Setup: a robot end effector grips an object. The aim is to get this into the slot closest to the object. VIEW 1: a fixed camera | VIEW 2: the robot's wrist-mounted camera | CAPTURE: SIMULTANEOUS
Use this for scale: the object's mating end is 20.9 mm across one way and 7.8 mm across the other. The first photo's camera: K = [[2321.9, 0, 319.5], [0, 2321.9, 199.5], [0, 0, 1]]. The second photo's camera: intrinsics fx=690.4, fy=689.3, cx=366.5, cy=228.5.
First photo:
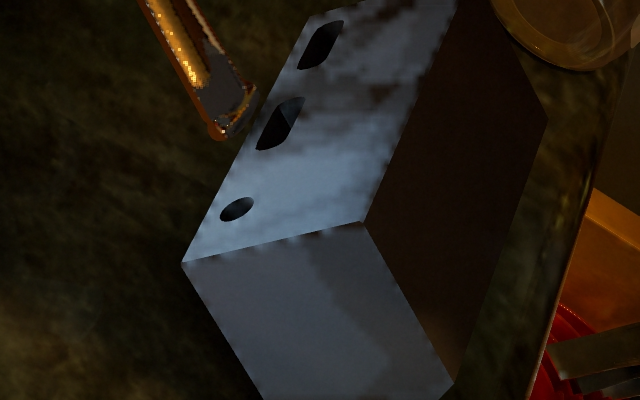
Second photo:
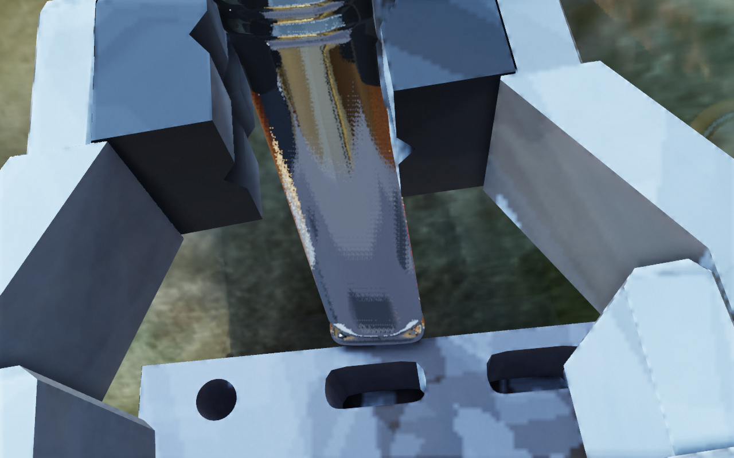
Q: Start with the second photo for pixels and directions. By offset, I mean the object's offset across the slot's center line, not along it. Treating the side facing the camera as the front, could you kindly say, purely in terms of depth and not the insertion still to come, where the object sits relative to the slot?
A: Behind it
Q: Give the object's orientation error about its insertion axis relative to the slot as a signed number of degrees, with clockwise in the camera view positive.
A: 3°
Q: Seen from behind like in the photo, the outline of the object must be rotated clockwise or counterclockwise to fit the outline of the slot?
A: counterclockwise
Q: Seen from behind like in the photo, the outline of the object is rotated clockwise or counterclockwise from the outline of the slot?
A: clockwise
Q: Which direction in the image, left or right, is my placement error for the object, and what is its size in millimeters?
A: Right, 4.8 mm
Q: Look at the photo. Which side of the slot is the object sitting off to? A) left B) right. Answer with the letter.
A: B
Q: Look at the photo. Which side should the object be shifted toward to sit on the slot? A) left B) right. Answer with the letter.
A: A
